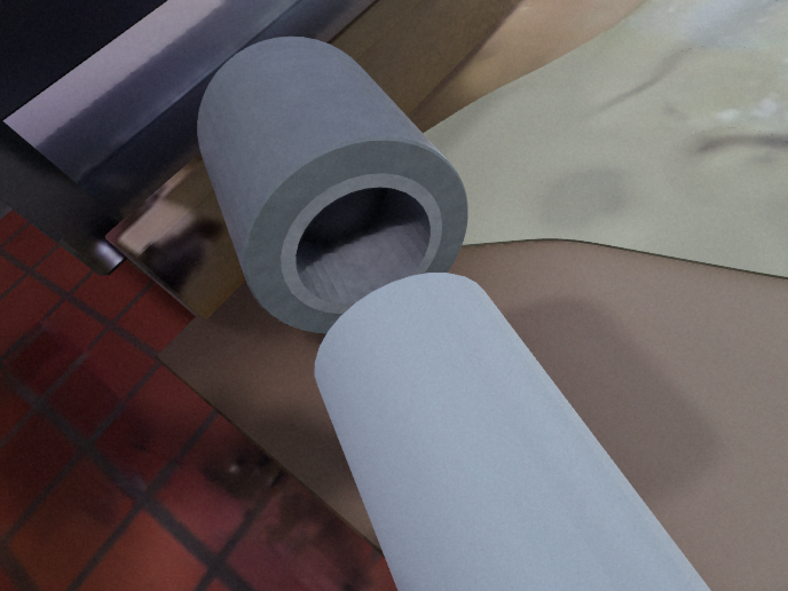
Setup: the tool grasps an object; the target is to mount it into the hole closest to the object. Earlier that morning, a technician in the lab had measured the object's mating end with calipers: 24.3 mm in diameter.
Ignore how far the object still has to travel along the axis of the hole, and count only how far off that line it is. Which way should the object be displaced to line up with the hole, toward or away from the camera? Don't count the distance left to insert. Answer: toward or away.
away

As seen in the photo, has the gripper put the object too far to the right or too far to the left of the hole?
It has put it too far to the left.
